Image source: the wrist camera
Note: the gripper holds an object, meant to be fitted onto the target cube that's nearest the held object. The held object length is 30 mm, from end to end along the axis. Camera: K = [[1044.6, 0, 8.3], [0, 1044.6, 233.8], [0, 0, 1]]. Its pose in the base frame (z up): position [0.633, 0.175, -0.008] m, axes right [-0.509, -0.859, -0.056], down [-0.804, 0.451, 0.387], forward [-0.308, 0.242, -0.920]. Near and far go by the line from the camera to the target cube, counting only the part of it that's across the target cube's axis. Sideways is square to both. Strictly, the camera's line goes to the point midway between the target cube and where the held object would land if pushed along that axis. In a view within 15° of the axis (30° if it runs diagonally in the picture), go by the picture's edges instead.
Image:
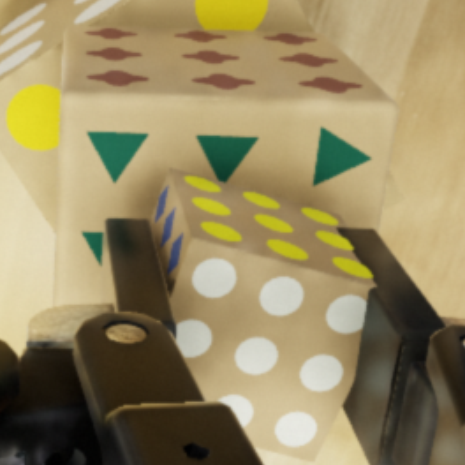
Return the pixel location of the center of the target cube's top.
(215, 252)
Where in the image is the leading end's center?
(223, 269)
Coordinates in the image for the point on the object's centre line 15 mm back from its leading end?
(238, 309)
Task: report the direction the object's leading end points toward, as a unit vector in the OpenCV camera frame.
[0.04, -0.38, 0.92]
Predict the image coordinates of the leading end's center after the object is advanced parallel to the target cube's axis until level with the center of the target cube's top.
(222, 264)
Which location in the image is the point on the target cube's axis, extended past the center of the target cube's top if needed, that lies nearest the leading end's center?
(216, 257)
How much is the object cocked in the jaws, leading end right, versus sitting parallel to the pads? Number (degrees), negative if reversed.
-0.2
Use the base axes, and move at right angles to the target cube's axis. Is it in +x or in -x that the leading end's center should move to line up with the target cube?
+x
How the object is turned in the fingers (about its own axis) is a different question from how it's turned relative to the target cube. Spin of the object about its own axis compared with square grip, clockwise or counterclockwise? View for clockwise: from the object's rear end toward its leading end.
Clockwise
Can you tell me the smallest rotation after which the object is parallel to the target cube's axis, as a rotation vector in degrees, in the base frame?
[-1, 0, 0]
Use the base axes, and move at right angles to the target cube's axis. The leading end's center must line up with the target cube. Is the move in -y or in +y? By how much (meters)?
0.0000 m
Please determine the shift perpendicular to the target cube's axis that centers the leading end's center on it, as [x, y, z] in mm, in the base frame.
[2.5, 0.0, 0.0]
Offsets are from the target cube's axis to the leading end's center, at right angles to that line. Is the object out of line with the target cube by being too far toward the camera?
No
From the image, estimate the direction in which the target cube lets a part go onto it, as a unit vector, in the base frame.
[0.00, 0.00, -1.00]
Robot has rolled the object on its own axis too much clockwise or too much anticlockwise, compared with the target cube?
clockwise
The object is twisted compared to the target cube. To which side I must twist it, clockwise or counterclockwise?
Counterclockwise
